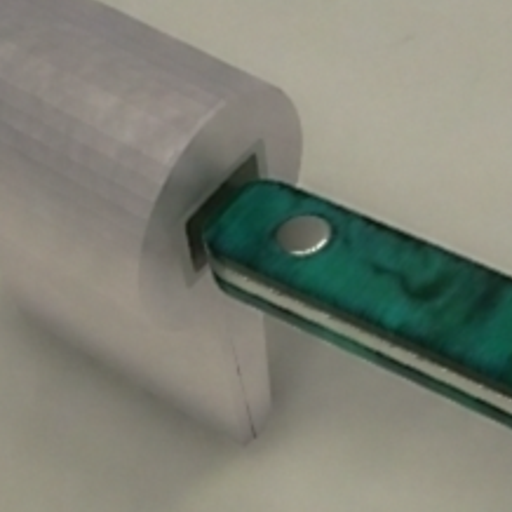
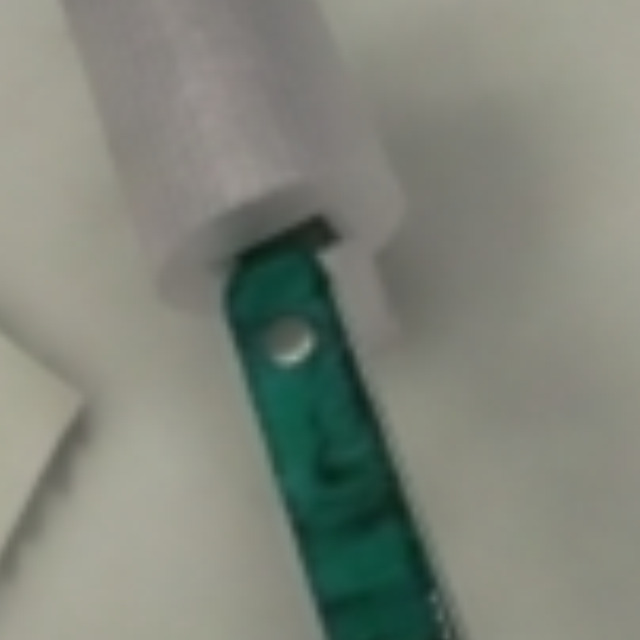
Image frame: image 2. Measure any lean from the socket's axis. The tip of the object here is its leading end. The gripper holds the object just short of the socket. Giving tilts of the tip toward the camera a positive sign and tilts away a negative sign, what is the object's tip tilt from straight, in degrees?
-6°
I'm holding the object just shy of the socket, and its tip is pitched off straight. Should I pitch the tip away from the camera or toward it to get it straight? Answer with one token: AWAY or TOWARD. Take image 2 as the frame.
TOWARD
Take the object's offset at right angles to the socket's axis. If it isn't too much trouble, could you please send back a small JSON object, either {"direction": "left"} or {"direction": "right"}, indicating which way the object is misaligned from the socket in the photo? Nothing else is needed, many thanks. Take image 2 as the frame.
{"direction": "left"}
